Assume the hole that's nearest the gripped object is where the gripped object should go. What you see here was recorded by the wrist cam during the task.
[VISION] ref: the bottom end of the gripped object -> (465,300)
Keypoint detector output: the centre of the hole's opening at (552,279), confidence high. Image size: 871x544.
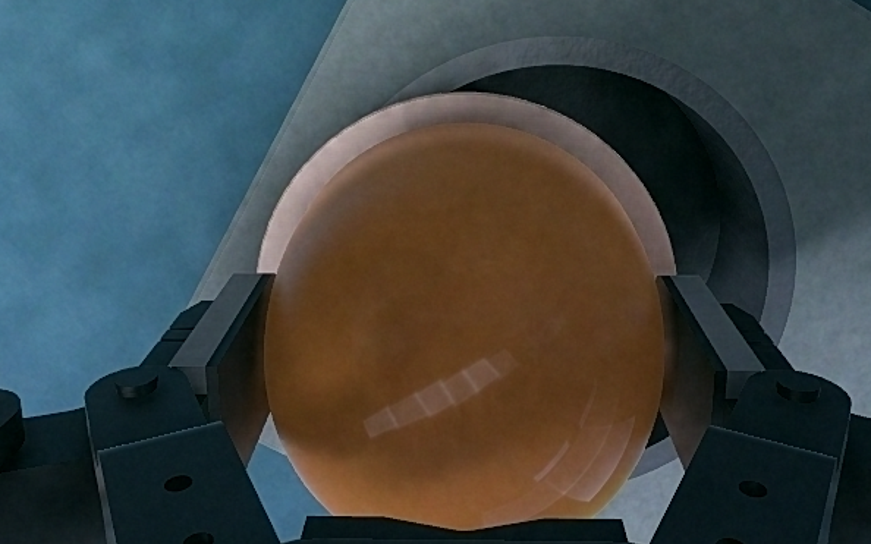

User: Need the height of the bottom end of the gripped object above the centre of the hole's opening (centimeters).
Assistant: 0.5
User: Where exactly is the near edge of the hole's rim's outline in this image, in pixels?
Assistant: (521,67)
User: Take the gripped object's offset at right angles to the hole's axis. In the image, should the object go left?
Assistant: No
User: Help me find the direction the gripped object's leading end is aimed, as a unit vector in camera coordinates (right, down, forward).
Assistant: [0.03, -0.18, 0.98]
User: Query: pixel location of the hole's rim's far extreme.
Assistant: (580,468)
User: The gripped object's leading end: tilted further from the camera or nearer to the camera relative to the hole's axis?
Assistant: Further
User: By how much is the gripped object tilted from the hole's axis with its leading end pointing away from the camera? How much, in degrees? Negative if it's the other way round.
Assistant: +3
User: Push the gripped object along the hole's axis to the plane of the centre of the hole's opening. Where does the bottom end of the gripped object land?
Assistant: (465,290)
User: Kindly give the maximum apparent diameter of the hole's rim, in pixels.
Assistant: 432
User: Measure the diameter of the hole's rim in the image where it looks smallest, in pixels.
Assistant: 403
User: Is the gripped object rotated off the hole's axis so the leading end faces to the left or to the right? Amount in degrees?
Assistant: 1° right
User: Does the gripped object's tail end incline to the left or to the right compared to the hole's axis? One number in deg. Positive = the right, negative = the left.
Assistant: -1
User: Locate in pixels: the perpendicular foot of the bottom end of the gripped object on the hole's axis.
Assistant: (555,288)
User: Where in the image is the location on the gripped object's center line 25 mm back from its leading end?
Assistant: (463,351)
